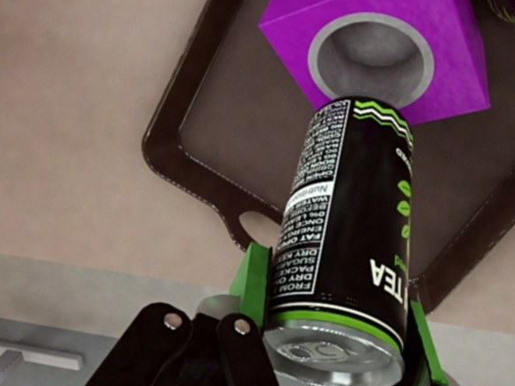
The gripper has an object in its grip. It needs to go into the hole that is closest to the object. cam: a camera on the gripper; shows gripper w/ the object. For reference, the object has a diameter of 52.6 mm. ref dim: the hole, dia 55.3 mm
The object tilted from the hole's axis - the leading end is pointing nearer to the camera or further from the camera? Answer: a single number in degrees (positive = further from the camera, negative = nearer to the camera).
4.1
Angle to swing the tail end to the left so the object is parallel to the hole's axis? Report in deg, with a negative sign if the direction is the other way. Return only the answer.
0.4
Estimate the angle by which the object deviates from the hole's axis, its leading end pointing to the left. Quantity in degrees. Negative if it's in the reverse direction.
0.4
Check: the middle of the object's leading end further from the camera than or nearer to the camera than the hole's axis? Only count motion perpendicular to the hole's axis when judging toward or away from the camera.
Further
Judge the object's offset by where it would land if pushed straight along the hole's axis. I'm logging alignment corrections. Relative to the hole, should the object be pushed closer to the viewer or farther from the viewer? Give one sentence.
It should be pushed closer to the viewer.
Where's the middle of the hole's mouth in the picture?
[369, 67]
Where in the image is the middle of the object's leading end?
[361, 124]
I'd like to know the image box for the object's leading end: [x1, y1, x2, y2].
[320, 91, 403, 153]
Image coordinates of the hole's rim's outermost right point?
[423, 75]
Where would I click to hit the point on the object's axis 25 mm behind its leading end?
[356, 158]
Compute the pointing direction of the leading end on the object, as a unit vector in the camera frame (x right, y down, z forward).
[0.16, -0.69, 0.71]
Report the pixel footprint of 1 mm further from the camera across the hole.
1.5
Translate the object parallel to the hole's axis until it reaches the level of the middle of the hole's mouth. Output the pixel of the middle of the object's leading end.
[366, 97]
